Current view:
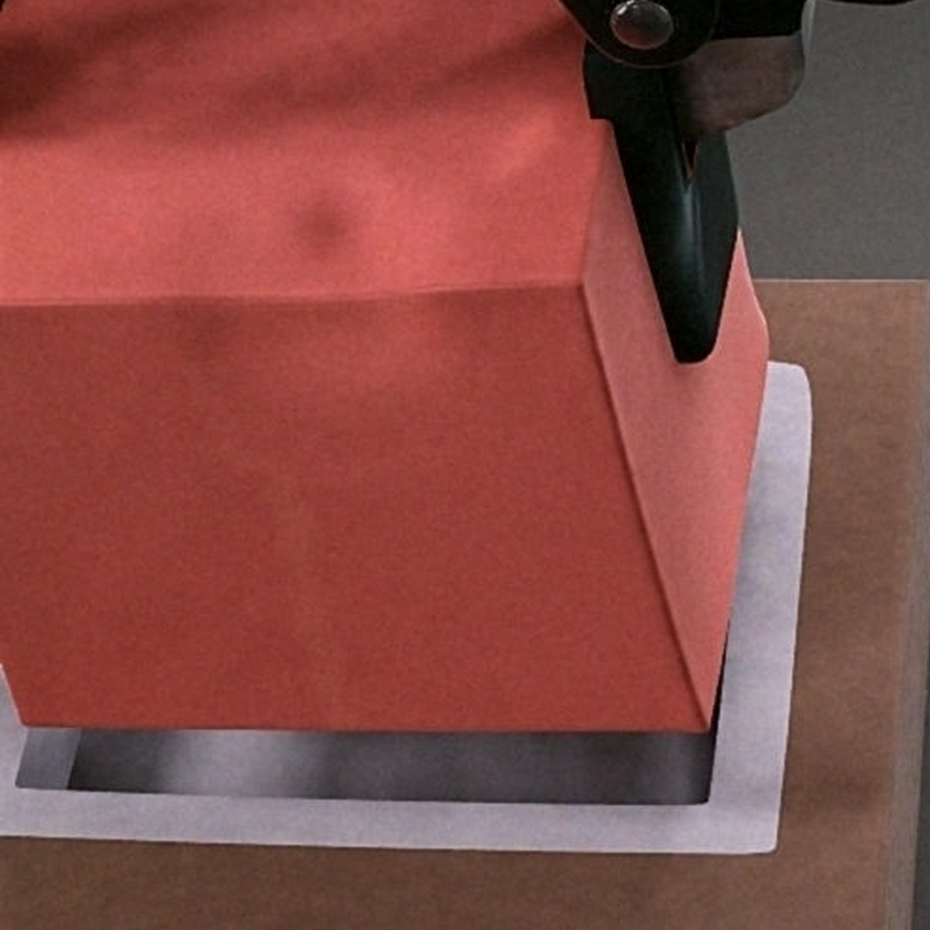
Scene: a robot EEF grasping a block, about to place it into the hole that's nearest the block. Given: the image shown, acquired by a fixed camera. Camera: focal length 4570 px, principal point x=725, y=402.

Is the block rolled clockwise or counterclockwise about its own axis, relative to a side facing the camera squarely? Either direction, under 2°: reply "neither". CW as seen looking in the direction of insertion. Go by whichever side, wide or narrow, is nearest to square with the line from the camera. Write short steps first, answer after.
Across its lower end, its midline runs from x=91, y=521 to x=749, y=513
Square to the camera, that would run from x=83, y=592 to x=744, y=444
So it's rolled about 18° clockwise
Answer: clockwise
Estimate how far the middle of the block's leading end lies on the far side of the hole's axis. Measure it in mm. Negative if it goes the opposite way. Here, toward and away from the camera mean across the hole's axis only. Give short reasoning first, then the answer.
Lower end at x=416, y=517, hole at x=400, y=583
Gap along the axis ≈ 11.7 mm
Pushed straight in, it lands at x=426, y=608
Its miss has a component of 27.7 px toward the camera
Scale that way ≈ 6.6 px/mm
Offset = 27.7 / 6.6 = 4.2 mm
Answer: -4.2
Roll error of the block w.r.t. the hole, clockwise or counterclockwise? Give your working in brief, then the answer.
Across its lower end, its midline runs from x=91, y=521 to x=749, y=513
Matched to the hole, that would run from x=88, y=531 to x=750, y=503
So it's rolled about 3° clockwise
Answer: clockwise
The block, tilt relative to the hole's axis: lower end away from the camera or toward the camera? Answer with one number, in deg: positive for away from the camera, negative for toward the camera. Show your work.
If it were straight, the block would be seen about 50° from end-on
It's seen about 49° from end-on
Its upper end leans 50 - 49 = 1° toward the camera, so its lower end points away from the camera
Answer: 1
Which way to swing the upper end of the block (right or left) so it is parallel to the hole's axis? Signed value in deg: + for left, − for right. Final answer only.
-4
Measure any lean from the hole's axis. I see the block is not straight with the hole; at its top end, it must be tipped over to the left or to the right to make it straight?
It must be tipped to the right.
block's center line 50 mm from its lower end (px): x=324, y=105
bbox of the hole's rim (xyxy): [10, 385, 756, 807]
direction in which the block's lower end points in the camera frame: [0.12, 0.76, 0.64]
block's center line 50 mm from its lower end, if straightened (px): x=366, y=92
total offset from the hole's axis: 4.8 mm
